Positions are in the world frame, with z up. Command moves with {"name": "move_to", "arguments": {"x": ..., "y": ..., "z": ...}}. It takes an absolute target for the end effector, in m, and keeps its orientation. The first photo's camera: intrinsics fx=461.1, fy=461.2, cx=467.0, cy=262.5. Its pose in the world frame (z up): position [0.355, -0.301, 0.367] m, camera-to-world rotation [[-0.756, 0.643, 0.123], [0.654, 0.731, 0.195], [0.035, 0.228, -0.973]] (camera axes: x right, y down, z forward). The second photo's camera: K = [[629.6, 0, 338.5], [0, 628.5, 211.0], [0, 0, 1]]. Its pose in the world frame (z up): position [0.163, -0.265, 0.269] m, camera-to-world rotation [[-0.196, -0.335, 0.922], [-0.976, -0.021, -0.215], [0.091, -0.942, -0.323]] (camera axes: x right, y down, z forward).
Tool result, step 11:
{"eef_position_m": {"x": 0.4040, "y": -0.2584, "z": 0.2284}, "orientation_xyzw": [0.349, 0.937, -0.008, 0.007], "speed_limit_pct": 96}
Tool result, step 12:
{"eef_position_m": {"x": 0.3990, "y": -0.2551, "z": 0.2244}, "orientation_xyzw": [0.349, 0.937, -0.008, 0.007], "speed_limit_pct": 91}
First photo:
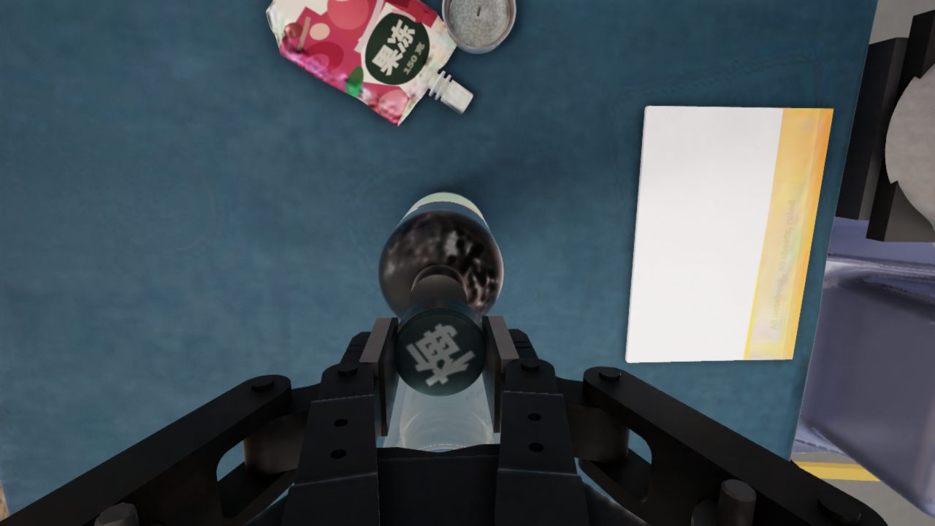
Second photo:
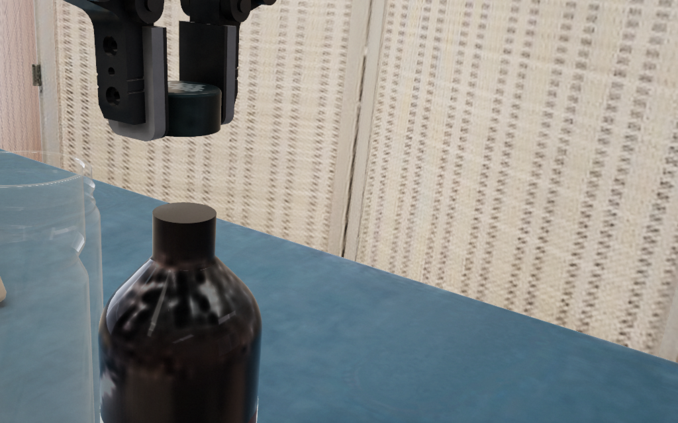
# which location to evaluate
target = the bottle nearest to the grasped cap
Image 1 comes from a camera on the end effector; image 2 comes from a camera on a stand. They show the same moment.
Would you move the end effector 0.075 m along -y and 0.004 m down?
{"name": "move_to", "arguments": {"x": 0.3990, "y": -0.3301, "z": 0.2204}}
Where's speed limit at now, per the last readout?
91%
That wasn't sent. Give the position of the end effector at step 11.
{"x": 0.4040, "y": -0.2584, "z": 0.2284}
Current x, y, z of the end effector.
{"x": 0.3990, "y": -0.2551, "z": 0.2244}
